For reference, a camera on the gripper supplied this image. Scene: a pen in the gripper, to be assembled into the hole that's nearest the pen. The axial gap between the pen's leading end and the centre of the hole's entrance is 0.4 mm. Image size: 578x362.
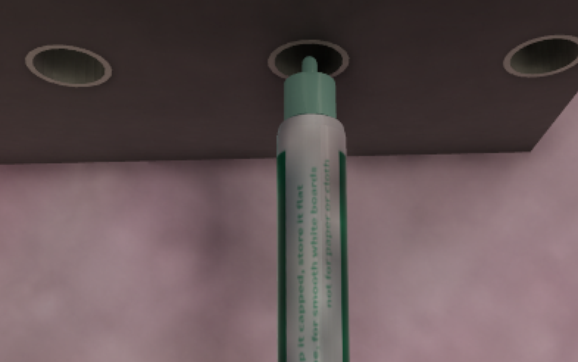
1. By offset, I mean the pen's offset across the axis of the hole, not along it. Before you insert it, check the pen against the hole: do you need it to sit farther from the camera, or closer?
Farther
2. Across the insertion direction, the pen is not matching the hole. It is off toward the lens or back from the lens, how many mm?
Toward the lens, 3 mm.
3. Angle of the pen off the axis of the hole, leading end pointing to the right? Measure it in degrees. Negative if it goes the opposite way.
1.2
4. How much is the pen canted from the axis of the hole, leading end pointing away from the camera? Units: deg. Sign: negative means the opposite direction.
0.3
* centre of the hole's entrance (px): (308, 62)
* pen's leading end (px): (309, 57)
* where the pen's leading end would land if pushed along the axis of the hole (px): (309, 55)
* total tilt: 1.2 degrees
